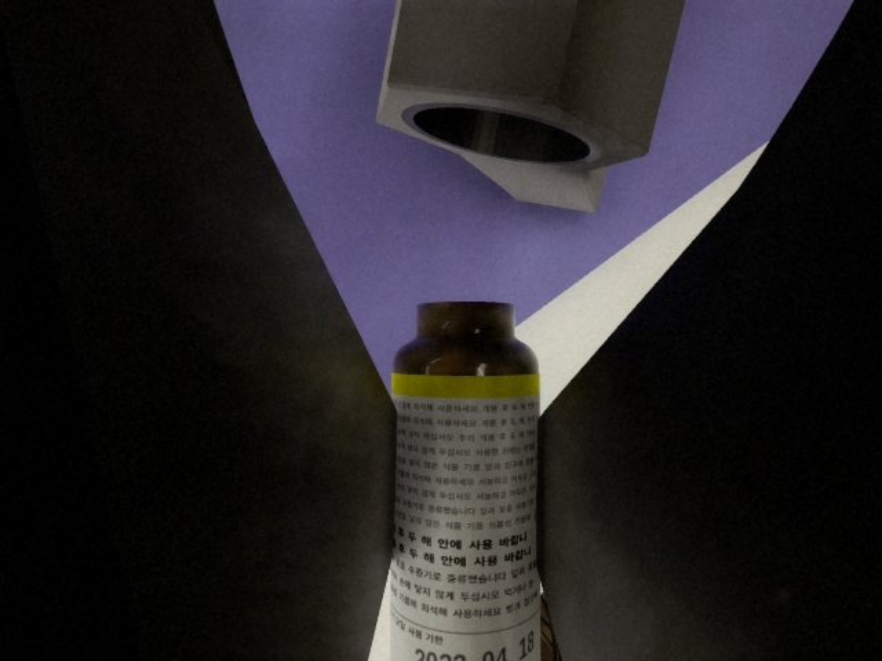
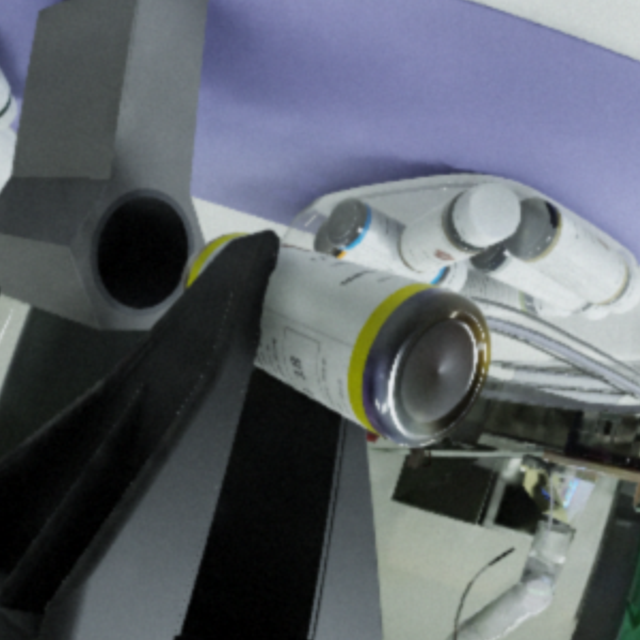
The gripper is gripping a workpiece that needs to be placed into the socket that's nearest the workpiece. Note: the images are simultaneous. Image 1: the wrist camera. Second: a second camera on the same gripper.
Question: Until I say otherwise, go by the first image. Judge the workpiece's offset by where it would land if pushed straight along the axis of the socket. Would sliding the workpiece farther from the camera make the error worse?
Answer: No
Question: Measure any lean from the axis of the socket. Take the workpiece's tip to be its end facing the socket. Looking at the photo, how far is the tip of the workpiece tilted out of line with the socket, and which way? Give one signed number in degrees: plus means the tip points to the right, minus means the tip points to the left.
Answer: -12°
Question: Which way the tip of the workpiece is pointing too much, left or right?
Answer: It points too much to the left.
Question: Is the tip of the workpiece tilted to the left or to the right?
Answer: The tip is tilted to the left.
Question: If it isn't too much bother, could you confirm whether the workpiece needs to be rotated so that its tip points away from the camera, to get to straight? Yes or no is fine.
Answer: No
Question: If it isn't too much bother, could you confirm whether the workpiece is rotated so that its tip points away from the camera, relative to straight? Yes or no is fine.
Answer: Yes
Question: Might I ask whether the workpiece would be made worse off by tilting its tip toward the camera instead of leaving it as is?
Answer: No
